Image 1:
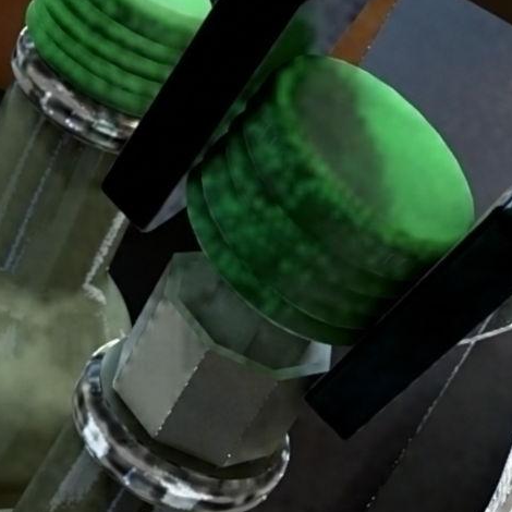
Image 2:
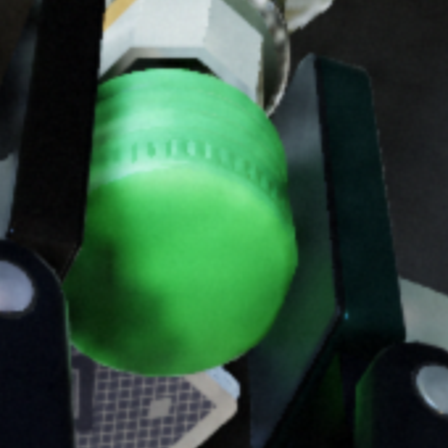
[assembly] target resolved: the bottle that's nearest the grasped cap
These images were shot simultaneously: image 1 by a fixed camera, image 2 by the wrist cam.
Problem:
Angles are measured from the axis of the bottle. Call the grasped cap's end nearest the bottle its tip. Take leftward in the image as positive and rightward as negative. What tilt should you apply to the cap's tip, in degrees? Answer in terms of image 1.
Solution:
-9°

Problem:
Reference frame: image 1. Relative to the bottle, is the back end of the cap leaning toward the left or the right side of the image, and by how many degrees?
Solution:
Toward the right side, 9 degrees
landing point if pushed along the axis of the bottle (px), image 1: [251, 311]
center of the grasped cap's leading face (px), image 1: [286, 255]
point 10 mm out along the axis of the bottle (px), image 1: [293, 244]
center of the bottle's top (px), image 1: [251, 312]
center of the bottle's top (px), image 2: [170, 126]
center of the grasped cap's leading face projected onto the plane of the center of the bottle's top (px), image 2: [169, 125]
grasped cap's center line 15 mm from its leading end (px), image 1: [370, 162]
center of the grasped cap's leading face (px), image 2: [162, 166]
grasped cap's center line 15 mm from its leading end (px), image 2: [167, 263]

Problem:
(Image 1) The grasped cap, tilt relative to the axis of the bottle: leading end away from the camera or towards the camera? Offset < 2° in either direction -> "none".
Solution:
away
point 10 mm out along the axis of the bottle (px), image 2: [160, 175]
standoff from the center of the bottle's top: 8 mm
